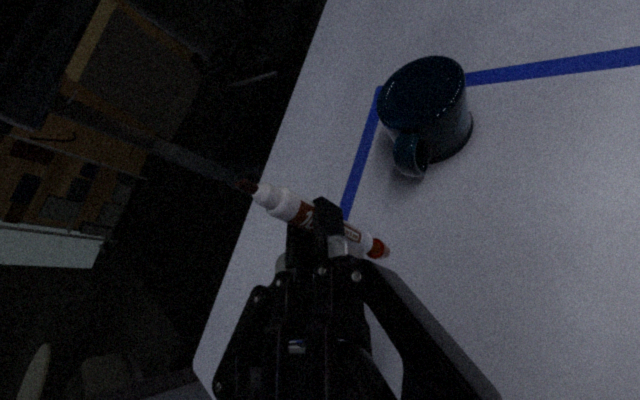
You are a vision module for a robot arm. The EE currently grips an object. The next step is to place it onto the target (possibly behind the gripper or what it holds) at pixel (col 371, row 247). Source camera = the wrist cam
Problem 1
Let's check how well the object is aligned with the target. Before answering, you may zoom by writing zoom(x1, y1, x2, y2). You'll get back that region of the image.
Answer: zoom(310, 190, 410, 290)
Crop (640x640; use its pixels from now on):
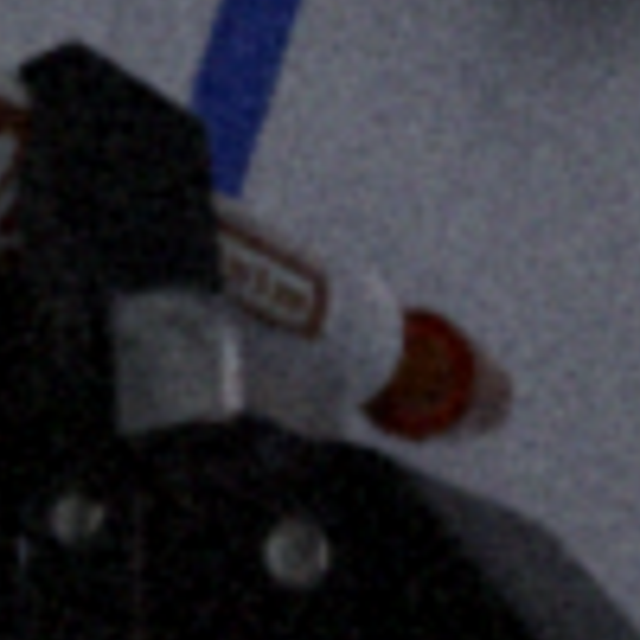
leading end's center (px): [339, 339]
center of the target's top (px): [396, 368]
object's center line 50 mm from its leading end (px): [89, 216]
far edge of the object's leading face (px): [282, 320]
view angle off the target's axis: 24 degrees
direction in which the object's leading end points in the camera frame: [0.63, 0.38, 0.68]
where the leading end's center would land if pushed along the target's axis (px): [424, 370]
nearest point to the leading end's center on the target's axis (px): [308, 337]
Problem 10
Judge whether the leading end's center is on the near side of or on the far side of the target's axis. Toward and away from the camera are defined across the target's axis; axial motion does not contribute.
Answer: near side
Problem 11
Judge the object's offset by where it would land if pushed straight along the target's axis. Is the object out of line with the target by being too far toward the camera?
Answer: Yes
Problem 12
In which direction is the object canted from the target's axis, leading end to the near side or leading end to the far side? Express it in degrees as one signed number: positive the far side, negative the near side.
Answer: -7
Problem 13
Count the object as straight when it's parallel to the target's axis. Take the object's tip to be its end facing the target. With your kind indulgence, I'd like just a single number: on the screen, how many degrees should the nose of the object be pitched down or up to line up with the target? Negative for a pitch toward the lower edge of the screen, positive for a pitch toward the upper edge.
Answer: +4°
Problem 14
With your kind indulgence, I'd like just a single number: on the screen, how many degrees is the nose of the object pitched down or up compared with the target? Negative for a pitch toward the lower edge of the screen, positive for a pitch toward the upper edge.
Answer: -4°
